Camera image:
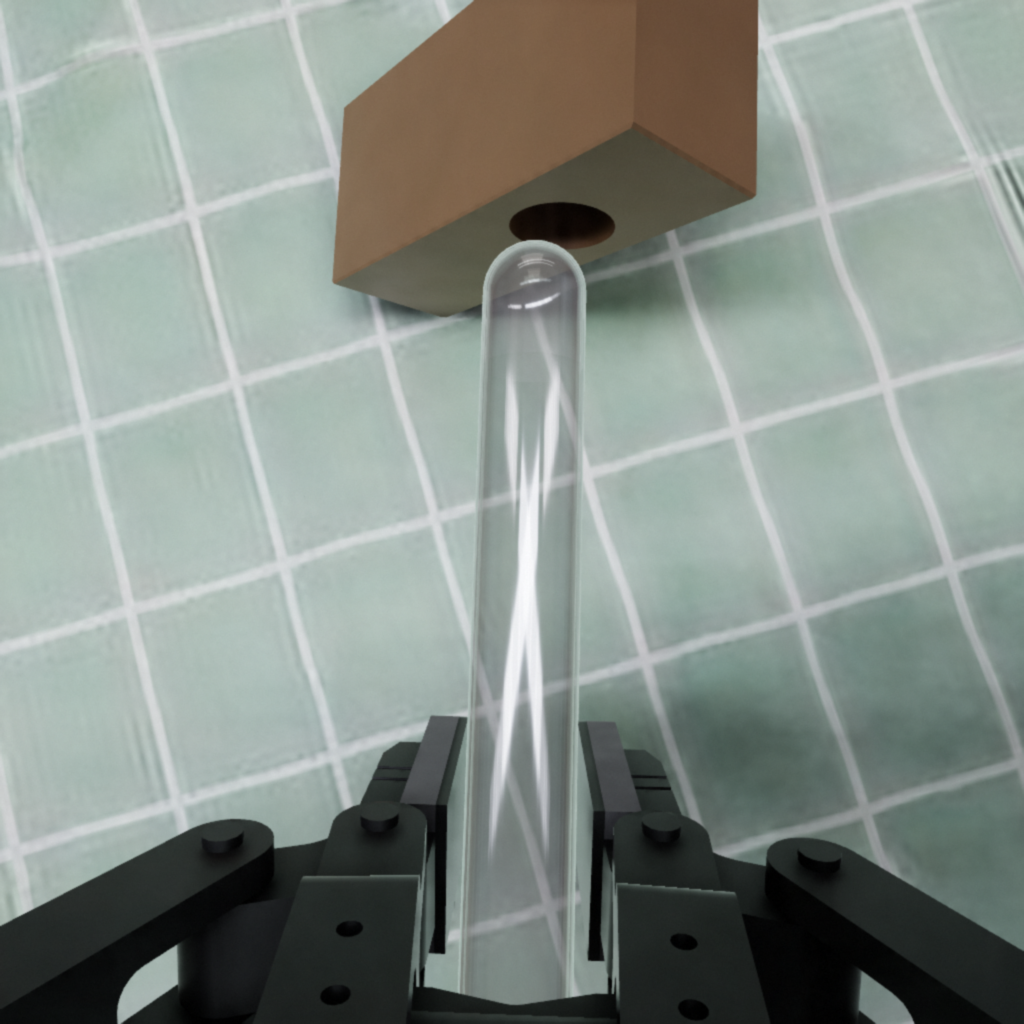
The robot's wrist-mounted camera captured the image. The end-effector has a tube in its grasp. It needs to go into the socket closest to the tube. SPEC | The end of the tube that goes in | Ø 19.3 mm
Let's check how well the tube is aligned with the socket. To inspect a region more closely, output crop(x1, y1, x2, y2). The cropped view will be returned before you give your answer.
crop(250, 110, 860, 720)
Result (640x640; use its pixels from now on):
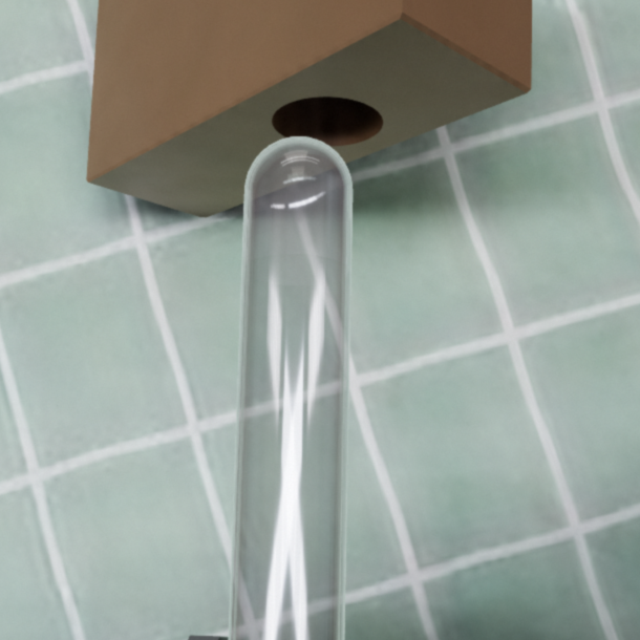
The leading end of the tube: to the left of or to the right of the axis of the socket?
left
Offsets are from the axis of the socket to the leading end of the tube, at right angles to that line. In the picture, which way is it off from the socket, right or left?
left
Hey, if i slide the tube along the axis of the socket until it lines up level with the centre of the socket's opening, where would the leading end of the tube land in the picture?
[300, 121]
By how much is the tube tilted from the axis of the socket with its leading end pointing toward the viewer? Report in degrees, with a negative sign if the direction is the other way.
-2
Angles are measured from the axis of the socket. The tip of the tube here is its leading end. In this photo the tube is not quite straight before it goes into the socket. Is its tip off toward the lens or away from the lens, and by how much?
Away from the lens, 2°
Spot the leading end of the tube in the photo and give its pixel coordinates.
[299, 141]
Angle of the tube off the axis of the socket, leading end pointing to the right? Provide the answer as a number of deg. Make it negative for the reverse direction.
-1
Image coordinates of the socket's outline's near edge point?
[329, 96]
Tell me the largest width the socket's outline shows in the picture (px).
111 px
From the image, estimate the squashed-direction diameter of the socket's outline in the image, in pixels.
49 px
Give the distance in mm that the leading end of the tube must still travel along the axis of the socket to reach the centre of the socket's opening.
4 mm
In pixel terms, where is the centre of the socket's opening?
[327, 123]
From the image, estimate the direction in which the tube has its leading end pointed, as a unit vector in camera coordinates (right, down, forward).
[0.03, -0.99, 0.14]
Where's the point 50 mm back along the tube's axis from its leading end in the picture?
[292, 416]
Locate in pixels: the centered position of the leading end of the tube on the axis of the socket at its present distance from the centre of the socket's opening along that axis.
[326, 143]
